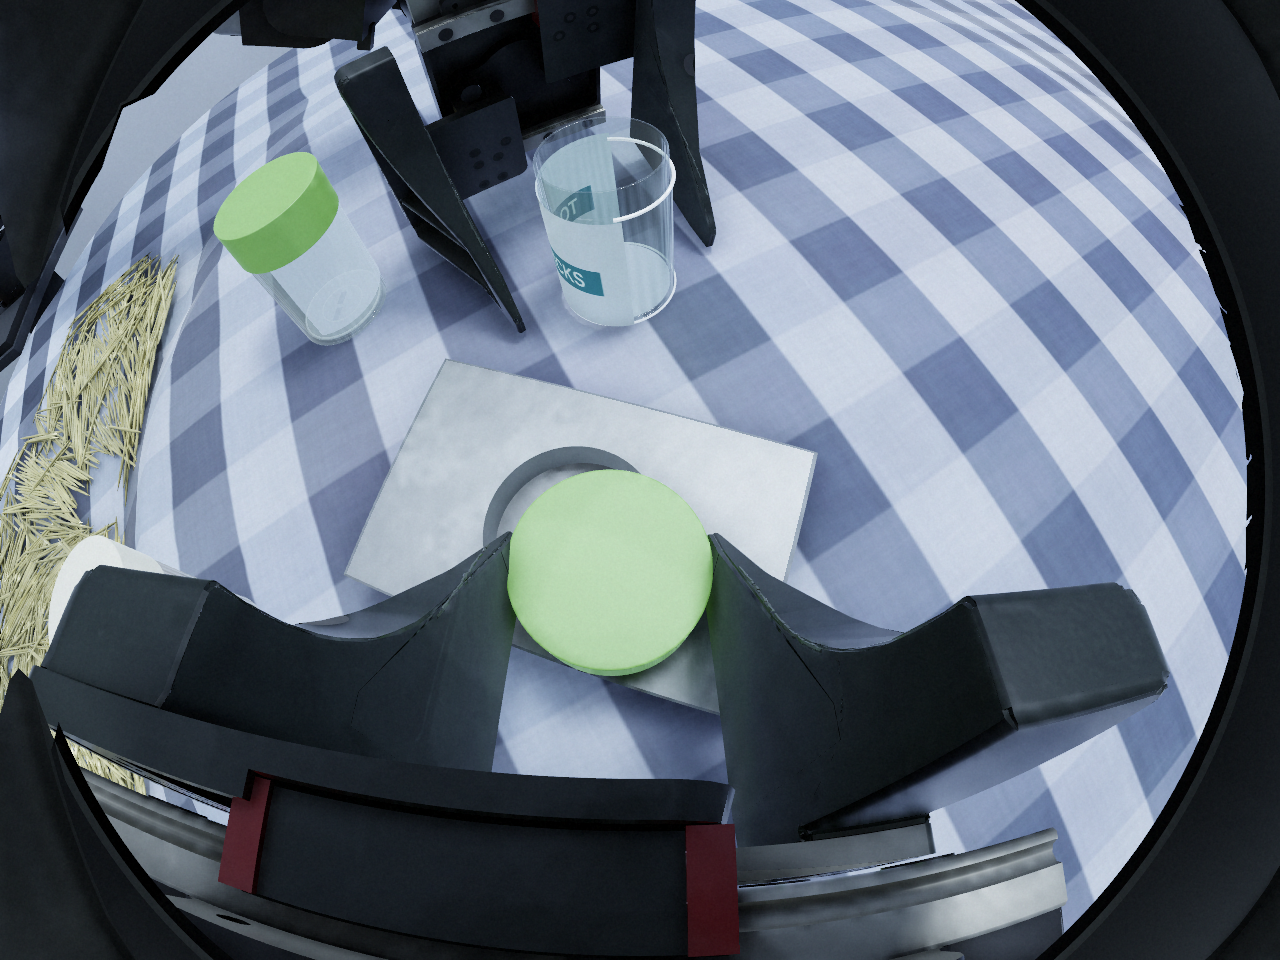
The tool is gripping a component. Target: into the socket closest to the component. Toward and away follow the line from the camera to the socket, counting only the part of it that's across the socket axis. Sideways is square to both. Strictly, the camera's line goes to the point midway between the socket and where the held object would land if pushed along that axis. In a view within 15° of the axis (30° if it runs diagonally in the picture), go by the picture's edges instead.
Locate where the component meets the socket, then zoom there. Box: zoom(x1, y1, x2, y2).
zoom(330, 380, 890, 940)
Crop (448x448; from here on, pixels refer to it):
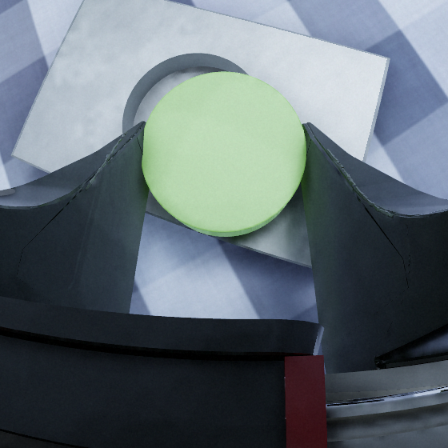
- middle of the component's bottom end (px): (225, 163)
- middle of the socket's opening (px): (191, 119)
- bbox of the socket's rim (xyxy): [122, 52, 265, 192]
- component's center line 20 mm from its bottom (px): (223, 149)
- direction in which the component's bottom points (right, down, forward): [-0.02, 0.39, 0.92]
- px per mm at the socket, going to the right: 2.7
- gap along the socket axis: 5.6 mm
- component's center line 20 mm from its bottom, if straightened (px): (217, 150)
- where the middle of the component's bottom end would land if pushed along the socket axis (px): (226, 167)
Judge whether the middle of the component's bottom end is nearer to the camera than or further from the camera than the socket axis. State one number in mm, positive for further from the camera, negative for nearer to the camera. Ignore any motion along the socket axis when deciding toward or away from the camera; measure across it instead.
-21.9
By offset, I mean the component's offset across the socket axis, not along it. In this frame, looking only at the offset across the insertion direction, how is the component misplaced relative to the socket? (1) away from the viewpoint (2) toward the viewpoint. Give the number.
2
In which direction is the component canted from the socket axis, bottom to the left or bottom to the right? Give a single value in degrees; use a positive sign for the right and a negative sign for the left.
-5
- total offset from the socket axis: 21.9 mm
